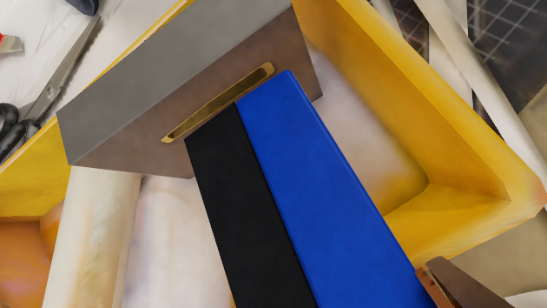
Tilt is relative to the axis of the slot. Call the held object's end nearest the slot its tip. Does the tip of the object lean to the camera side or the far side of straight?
It leans to the far side, by 9°.
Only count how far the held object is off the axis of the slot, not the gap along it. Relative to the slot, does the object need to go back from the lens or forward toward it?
Back from the lens, 8.6 mm.
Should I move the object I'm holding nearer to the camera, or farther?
I should move it farther.
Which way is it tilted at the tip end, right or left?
right
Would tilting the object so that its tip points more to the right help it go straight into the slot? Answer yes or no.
no
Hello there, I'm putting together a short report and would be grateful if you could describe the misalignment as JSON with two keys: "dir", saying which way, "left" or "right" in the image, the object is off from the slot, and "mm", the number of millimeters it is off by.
{"dir": "right", "mm": 6.5}
